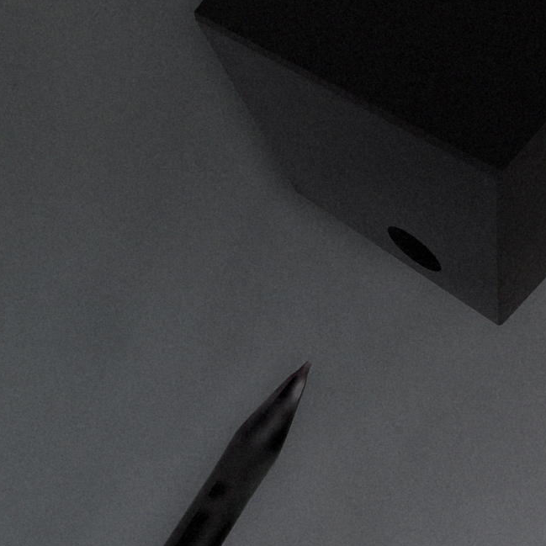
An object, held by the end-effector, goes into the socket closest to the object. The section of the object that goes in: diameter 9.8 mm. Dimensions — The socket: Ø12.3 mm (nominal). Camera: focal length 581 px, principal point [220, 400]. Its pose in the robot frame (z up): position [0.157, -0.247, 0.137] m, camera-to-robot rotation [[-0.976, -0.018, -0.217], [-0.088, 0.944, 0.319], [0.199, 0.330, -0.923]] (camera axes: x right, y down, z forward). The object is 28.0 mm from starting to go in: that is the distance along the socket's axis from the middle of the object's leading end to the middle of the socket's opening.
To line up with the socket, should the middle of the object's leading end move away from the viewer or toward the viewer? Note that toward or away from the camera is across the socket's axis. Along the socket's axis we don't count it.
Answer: toward

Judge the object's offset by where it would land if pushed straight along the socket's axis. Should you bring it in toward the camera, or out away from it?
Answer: In toward the camera

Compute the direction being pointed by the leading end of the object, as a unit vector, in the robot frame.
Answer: [-0.47, -0.88, -0.06]

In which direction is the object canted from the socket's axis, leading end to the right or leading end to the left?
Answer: left

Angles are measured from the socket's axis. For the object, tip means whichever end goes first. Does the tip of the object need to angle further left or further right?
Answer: Further right

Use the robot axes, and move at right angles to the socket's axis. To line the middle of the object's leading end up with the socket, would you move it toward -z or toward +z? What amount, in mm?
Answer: +z, 3.0 mm

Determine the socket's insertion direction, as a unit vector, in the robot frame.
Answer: [-0.59, -0.81, 0.00]
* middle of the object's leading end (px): [309, 361]
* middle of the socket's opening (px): [413, 249]
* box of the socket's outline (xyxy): [387, 226, 441, 271]
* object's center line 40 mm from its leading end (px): [202, 527]
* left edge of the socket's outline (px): [387, 227]
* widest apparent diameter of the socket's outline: 67 px
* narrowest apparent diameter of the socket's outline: 19 px
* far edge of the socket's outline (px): [407, 256]
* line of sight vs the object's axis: 89.2°
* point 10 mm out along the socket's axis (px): [376, 291]
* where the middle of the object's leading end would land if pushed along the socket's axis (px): [407, 250]
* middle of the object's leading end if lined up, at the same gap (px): [312, 364]
